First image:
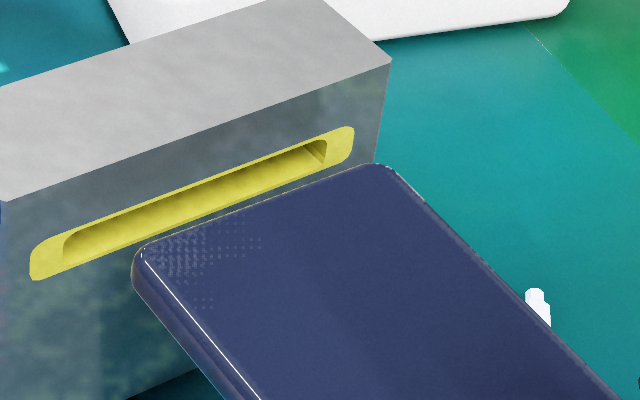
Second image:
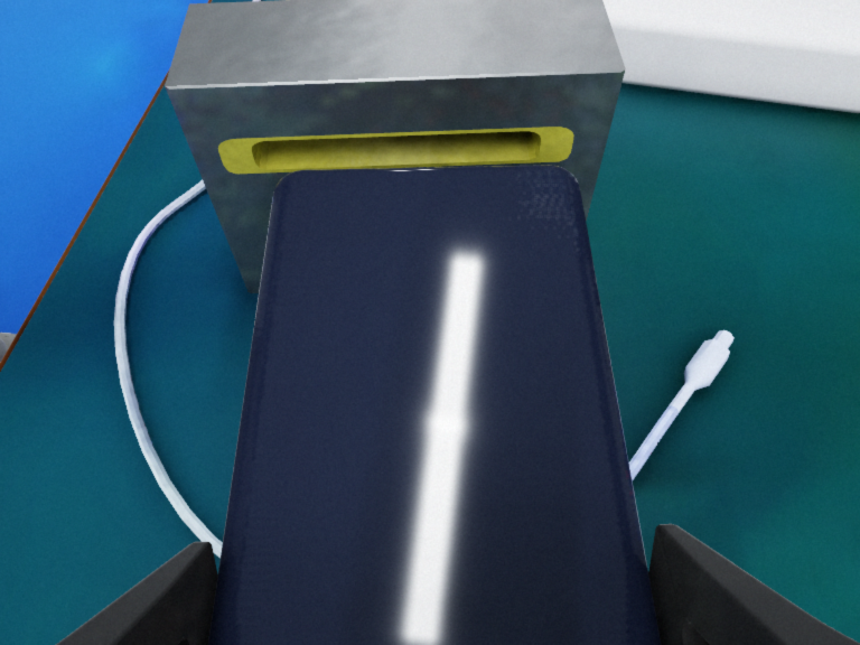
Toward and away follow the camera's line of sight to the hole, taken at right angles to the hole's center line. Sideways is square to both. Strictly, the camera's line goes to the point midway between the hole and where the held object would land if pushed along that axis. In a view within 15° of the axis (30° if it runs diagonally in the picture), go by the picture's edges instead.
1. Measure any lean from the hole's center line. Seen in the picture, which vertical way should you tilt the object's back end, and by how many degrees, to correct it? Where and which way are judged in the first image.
Up, 3°
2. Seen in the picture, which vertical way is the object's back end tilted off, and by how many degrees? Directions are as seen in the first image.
Down, 3°
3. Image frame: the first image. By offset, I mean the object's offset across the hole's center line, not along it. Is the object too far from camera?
Yes
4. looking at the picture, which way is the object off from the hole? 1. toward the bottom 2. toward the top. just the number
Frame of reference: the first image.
2
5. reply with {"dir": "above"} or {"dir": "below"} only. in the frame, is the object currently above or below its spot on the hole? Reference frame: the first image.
{"dir": "above"}
